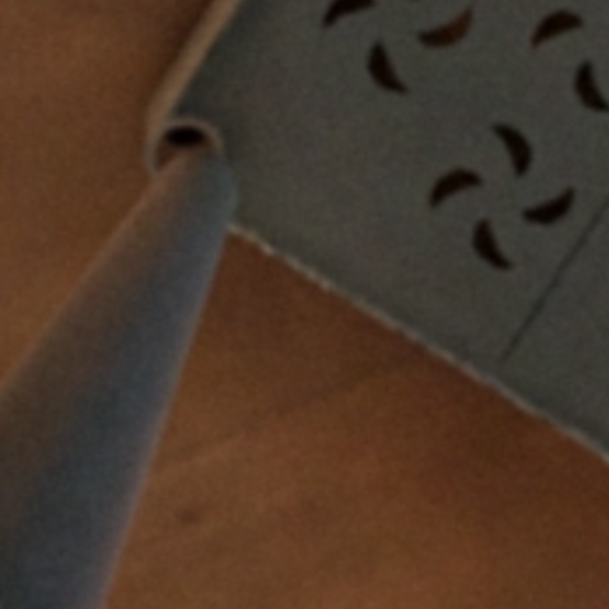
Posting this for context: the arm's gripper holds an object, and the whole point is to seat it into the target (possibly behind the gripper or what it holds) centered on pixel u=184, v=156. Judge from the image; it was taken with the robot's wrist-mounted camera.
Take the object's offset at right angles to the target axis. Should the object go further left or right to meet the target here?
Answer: left

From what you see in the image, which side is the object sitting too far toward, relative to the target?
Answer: The right

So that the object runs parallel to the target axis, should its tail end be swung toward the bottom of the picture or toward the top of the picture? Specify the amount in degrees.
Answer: 1° down

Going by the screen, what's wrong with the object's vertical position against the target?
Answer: It's low

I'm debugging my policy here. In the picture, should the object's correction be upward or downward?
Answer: Upward
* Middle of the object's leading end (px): (202, 180)
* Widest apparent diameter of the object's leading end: 61 px
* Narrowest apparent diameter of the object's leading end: 60 px
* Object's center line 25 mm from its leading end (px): (193, 199)
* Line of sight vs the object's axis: 9°
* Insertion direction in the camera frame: [-0.06, -0.12, 0.99]
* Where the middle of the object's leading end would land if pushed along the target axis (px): (202, 174)
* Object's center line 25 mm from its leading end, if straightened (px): (203, 202)
